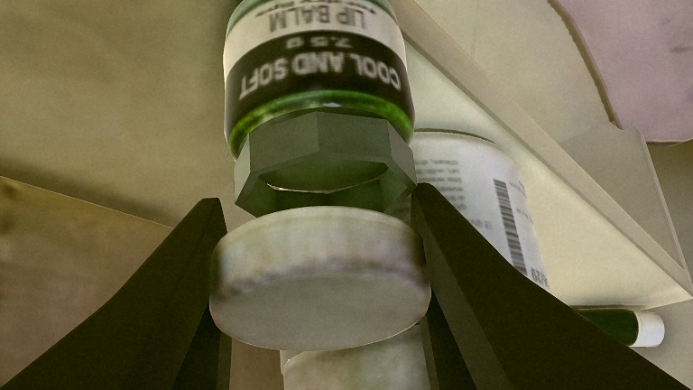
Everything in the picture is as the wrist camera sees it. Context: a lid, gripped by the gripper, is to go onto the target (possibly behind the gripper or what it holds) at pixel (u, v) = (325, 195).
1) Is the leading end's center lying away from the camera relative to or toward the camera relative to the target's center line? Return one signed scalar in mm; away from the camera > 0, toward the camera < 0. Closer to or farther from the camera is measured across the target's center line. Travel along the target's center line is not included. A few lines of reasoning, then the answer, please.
Leading end at (318, 259), target at (325, 195)
Gap along the axis ≈ 8.1 mm
Pushed straight on, it lands at (315, 211)
Its miss has a component of 15.4 px away from the camera
Scale that way ≈ 2.7 px/mm
Offset = 15.4 / 2.7 = 5.7 mm
Final answer: +5.7

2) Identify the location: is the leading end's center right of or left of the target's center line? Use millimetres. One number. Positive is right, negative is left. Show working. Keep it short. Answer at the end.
Leading end at (318, 259), target at (325, 195)
Gap along the axis ≈ 8.1 mm
Pushed straight on, it lands at (315, 211)
Its miss has a component of 12.1 px left
Scale that way ≈ 6.52 px/mm
Offset = 12.1 / 6.52 = 1.9 mm
Final answer: -1.9

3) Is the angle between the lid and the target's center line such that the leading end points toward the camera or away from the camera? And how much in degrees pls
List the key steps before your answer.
Leading end at (318, 259)
10 mm back along its center line: (322, 321)
If it were straight, that would be at (323, 324)
The difference has a component of 2.1 px toward the camera
At about 1.77 px/mm, that's 2.1 / 1.77 = 1.2 mm
Its tail end leans asin(1.2 / 10) = 7° that way, so its leading end points away from the camera
Final answer: away, 7°

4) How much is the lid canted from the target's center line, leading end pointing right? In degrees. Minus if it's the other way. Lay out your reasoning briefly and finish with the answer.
Leading end at (318, 259)
10 mm back along its center line: (322, 321)
If it were straight, that would be at (323, 324)
The difference has a component of 1.1 px left
At about 6.89 px/mm, that's 1.1 / 6.89 = 0.2 mm
Its tail end leans asin(0.2 / 10) = 1° that way, so its leading end points right
Final answer: +1
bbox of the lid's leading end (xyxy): [210, 204, 425, 302]
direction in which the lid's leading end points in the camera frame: [-0.07, -0.85, 0.53]
